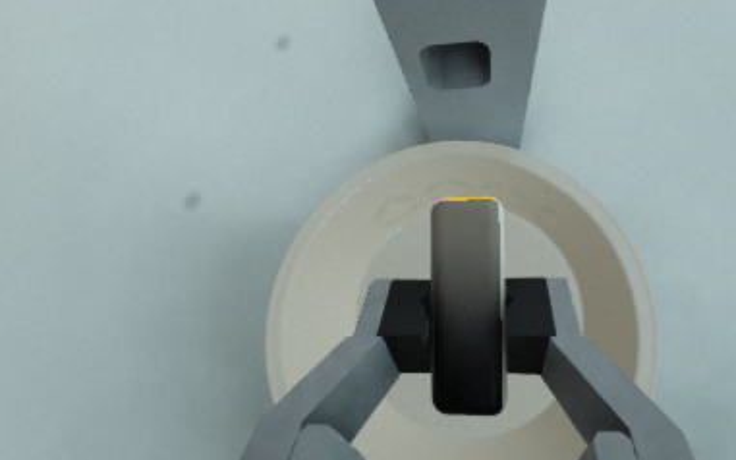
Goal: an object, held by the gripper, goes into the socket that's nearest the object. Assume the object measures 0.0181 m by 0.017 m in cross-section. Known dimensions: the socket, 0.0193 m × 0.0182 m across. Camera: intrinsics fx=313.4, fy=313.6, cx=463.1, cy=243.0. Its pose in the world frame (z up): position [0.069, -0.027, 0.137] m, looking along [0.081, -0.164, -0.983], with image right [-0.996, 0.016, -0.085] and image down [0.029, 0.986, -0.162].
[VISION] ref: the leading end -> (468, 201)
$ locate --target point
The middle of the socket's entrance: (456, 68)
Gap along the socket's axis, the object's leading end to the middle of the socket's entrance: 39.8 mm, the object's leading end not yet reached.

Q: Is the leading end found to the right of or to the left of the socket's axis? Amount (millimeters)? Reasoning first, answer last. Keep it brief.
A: Leading end at (468, 201), socket at (456, 68)
Gap along the axis ≈ 39.8 mm
Pushed straight in, it lands at (465, 65)
Its miss has a component of 8.7 px right
Scale that way ≈ 3.51 px/mm
Offset = 8.7 / 3.51 = 2.5 mm
Answer: Right, 2.5 mm

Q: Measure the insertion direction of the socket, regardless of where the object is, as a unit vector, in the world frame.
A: [0.00, -1.00, 0.00]

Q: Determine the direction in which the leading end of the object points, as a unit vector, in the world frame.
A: [-0.01, -1.00, 0.10]

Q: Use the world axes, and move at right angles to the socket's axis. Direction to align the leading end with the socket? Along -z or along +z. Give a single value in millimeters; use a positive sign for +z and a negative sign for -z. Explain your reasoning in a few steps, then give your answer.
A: Move right ≈ -2.5 mm, along [-1.00, 0.00, -0.08]
Move to the far side ≈ 0.9 mm, along [0.08, 0.00, -1.00]
z: -2.5 × -0.08 + 0.9 × -1.0 = -0.7 mm
Answer: -0.7

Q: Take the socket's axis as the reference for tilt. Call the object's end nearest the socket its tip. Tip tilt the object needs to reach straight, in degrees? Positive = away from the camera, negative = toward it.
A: +6°

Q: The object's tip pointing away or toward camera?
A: toward

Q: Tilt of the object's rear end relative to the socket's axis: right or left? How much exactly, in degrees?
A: 0 degrees

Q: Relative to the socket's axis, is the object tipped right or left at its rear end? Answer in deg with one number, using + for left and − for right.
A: 0

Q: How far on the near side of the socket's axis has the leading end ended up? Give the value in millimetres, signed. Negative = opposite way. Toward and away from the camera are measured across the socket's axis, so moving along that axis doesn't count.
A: 0.9

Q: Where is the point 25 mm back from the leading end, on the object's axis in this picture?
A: (469, 297)

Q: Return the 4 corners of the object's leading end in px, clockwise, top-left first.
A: (432, 196), (499, 193), (498, 205), (441, 207)

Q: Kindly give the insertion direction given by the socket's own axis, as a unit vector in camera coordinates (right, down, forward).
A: [-0.02, -0.99, 0.16]

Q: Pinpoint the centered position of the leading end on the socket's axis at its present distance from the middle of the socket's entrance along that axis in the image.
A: (458, 202)

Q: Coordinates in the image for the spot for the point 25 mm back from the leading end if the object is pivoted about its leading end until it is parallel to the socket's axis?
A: (469, 297)
